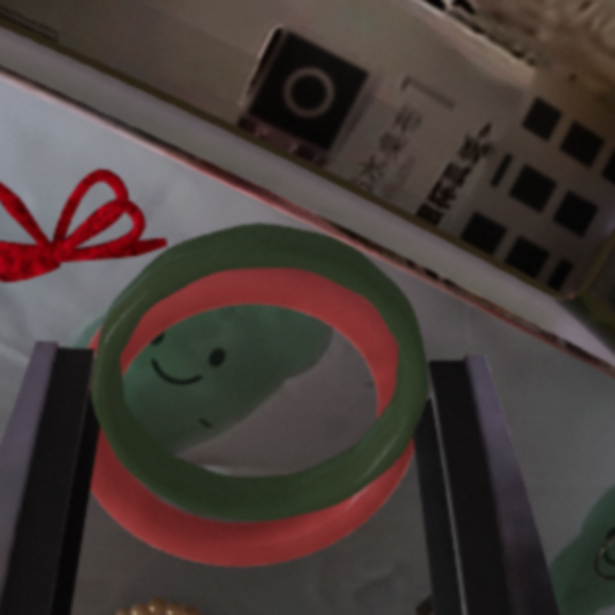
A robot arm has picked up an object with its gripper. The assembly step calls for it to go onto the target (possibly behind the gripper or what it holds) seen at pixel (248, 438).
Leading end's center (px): (259, 368)
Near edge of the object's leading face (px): (238, 222)
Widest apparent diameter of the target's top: 346 px
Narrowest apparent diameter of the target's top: 291 px
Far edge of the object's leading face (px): (275, 486)
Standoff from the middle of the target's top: 7.4 mm
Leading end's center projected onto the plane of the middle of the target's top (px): (257, 353)
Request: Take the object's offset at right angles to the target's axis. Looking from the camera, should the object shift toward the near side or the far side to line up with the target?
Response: Far side
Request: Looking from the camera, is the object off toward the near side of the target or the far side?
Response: Near side
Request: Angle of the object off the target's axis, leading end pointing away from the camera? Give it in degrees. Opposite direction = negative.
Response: -7
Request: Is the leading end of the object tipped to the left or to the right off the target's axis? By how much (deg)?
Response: Right, 3 degrees
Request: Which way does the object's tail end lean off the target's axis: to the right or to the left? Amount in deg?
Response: Left, 3 degrees
